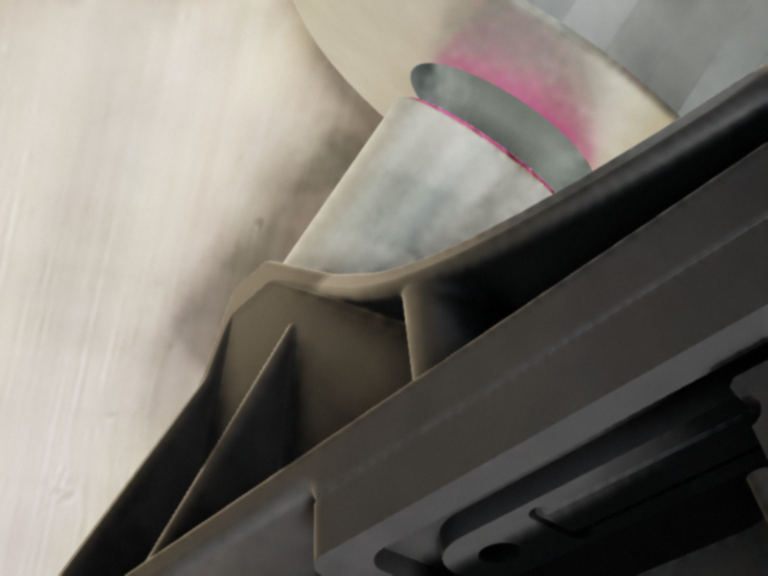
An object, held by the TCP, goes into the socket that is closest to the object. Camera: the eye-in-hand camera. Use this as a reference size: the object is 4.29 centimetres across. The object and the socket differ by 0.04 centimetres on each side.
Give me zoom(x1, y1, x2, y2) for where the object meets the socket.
zoom(340, 0, 720, 380)
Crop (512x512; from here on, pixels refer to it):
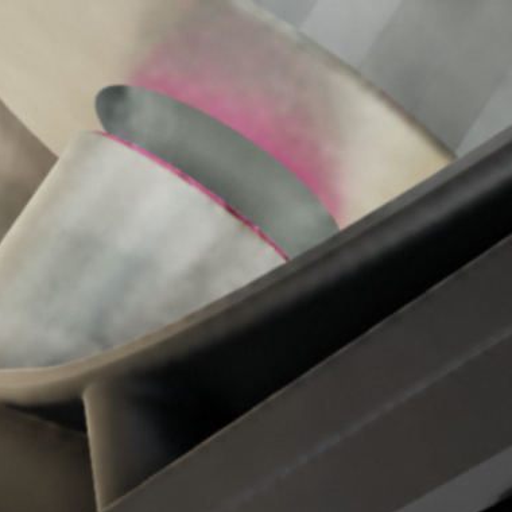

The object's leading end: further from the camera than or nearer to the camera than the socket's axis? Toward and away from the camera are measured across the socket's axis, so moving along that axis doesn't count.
further

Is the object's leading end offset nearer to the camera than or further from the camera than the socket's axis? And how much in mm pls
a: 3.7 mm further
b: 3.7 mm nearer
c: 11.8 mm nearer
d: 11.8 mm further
a

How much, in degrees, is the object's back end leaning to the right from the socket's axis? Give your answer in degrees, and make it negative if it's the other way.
-1

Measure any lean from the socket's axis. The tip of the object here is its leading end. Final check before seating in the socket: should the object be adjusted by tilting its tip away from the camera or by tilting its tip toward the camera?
It should be adjusted by tilting its tip 6° away from the camera.

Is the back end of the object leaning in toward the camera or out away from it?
away

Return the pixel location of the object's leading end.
(194, 210)

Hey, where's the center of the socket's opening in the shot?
(215, 180)

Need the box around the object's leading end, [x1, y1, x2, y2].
[80, 124, 311, 291]

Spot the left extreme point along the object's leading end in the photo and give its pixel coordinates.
(80, 130)

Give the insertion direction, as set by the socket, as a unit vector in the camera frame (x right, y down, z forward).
[0.56, -0.83, 0.05]

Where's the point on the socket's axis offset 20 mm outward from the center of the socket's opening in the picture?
(142, 289)

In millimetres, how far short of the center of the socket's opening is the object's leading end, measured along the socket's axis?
4.6 mm

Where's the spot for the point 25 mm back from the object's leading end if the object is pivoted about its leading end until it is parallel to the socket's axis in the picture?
(104, 344)

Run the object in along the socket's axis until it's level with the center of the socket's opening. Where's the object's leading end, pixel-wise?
(210, 186)
